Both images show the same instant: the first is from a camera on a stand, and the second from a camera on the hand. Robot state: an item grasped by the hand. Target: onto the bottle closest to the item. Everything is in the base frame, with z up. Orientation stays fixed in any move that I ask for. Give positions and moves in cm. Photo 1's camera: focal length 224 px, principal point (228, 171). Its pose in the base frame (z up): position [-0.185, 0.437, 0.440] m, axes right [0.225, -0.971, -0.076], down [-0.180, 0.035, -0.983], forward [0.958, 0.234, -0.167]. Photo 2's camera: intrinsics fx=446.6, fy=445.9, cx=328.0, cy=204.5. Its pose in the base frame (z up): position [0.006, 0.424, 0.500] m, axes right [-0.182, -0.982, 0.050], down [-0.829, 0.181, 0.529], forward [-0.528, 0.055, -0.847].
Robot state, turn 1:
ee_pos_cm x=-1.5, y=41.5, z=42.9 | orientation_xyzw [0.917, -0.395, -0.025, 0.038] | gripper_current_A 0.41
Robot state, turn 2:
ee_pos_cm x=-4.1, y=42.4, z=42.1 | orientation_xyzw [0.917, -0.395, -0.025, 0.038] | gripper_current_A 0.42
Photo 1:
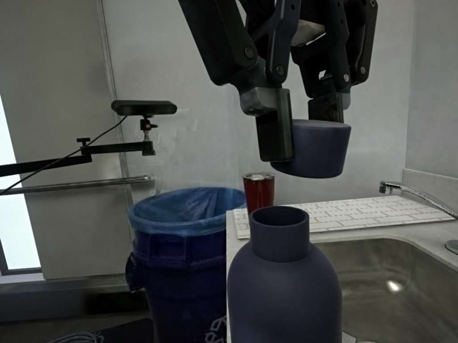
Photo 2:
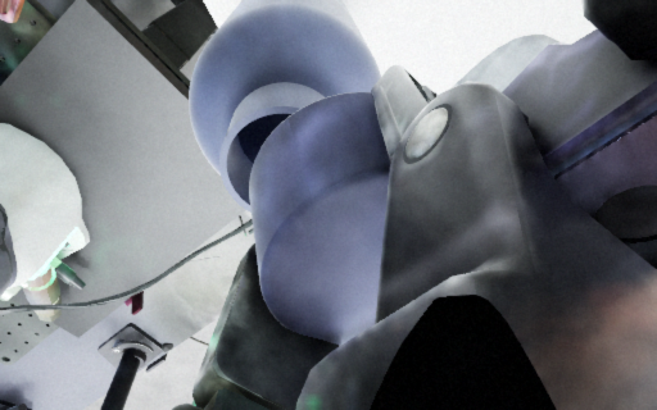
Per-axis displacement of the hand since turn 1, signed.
x=-2.6, y=0.9, z=-0.8

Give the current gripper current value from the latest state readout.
0.42 A
